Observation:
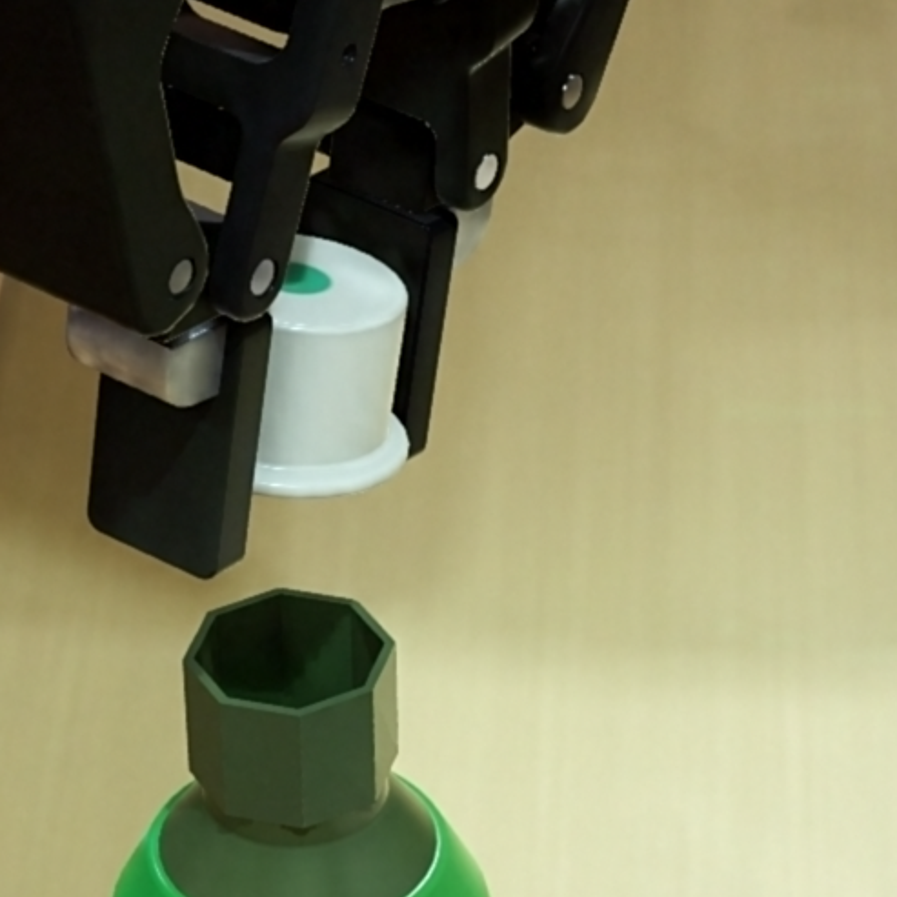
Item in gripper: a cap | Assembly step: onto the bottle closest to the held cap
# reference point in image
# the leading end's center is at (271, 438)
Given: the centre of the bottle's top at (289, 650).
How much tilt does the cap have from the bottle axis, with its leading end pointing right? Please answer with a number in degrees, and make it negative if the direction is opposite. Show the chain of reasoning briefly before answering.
Leading end at (271, 438)
20 mm back along its center line: (291, 301)
If it were straight, that would be at (266, 311)
The difference has a component of 24.6 px right
At about 7.67 px/mm, that's 24.6 / 7.67 = 3.2 mm
Its top leans asin(3.2 / 20) = 9° that way, so its leading end points left
Answer: -9

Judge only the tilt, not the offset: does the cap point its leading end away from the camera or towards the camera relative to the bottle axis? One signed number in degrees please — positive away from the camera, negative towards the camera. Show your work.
If it were straight, the cap would be seen about 55° from end-on
It's seen about 64° from end-on
Its top leans 64 - 55 = 9° away from the camera, so its leading end points towards the camera
Answer: -9

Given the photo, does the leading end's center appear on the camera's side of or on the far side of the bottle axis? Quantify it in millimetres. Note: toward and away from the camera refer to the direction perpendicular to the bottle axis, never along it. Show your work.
Leading end at (271, 438), bottle at (289, 650)
Gap along the axis ≈ 33.8 mm
Pushed straight on, it lands at (279, 641)
Its miss has a component of 9.2 px away from the camera
Scale that way ≈ 4.4 px/mm
Offset = 9.2 / 4.4 = 2.1 mm
Answer: far side, 2.1 mm
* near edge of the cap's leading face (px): (277, 501)
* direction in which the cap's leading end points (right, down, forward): [-0.13, 0.85, 0.51]
